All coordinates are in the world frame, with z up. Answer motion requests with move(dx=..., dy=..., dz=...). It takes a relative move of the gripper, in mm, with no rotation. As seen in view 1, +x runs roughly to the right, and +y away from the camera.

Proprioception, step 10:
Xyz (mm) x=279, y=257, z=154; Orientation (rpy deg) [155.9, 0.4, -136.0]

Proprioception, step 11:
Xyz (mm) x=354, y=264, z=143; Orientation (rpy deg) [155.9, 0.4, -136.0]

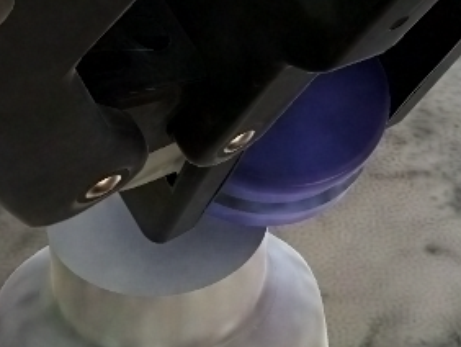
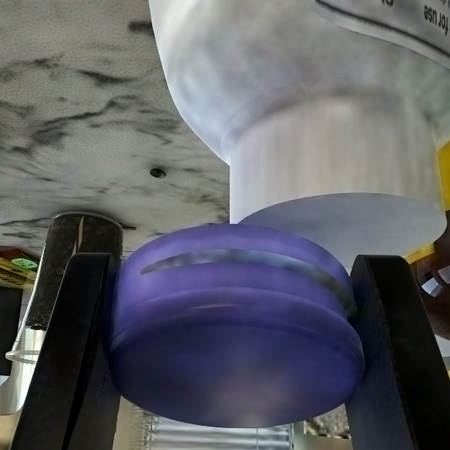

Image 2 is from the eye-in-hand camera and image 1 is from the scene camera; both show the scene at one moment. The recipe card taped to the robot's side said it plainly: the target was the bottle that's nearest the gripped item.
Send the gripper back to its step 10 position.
move(dx=-75, dy=-7, dz=11)
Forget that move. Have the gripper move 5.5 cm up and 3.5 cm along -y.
move(dx=0, dy=-35, dz=55)
